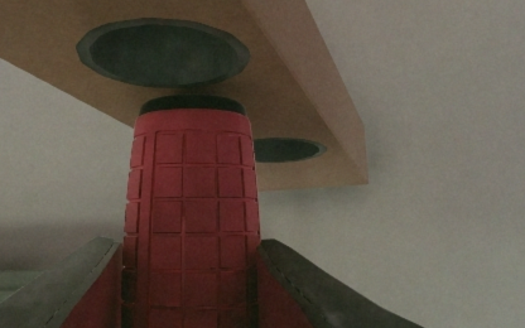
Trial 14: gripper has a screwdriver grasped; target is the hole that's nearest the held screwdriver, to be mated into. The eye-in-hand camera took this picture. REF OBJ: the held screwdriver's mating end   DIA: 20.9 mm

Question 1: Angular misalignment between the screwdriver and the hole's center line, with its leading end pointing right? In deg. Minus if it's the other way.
-1
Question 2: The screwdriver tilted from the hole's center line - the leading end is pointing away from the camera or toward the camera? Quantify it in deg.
Toward, 7°
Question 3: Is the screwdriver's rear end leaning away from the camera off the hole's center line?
Yes
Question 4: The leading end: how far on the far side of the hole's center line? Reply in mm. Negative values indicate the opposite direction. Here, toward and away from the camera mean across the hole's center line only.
+10
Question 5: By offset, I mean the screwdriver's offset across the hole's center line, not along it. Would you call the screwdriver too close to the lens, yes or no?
No
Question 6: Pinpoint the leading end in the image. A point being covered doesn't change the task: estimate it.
(193, 99)
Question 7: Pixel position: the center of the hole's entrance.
(164, 58)
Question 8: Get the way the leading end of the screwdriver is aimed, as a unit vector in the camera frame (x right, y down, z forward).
[-0.01, -0.98, 0.20]
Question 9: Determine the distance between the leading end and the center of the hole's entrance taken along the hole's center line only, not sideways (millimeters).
3 mm
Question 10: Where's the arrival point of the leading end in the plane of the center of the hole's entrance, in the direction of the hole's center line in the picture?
(193, 83)
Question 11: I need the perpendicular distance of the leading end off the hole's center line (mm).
11 mm
